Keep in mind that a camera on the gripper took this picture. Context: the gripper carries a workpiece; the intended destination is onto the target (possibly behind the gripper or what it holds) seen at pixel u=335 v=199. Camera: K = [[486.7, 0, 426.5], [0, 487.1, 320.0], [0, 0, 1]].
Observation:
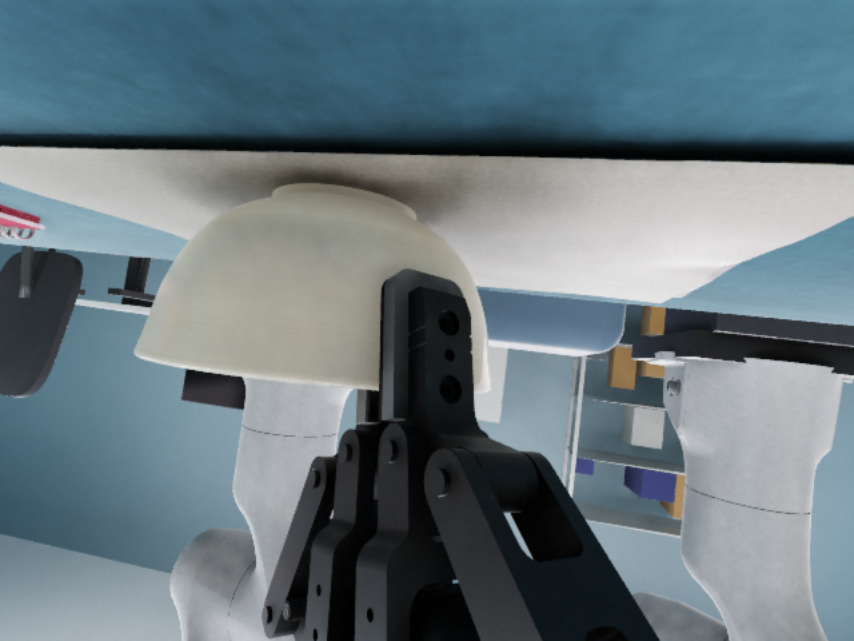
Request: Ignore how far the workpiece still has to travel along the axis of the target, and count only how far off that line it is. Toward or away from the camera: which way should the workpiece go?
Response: Toward the camera
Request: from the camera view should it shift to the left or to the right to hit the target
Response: to the left
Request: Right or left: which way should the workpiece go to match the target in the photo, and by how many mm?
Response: Left, 4.0 mm
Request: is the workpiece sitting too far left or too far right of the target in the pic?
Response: too far right
